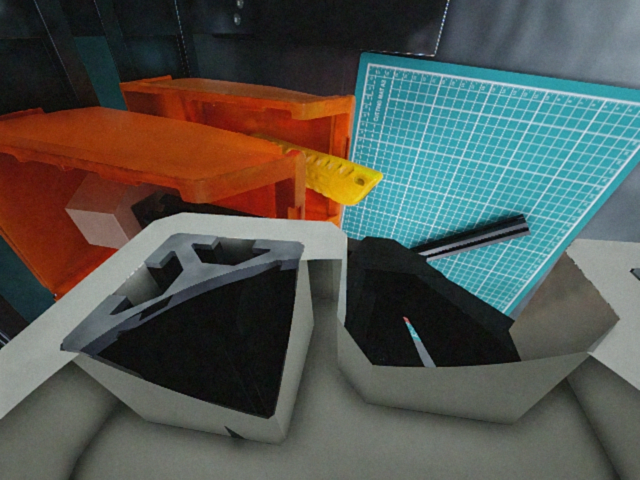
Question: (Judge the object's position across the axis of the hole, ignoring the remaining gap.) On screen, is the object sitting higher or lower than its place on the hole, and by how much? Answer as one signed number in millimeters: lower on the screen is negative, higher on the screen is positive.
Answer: -1.0 mm

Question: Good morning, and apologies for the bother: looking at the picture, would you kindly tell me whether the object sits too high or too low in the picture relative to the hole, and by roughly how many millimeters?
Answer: Too low, by 1.0 mm

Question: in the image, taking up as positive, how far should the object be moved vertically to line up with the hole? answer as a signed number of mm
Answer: +1.0 mm

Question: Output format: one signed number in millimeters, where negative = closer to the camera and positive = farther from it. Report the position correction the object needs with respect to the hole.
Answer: -3.8

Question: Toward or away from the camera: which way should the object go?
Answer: Toward the camera

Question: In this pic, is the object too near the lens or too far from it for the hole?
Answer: Too far

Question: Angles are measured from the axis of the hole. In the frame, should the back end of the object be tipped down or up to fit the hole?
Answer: up

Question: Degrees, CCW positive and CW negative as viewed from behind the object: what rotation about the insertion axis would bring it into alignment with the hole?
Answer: -18°

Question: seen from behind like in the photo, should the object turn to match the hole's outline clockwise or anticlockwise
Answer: clockwise
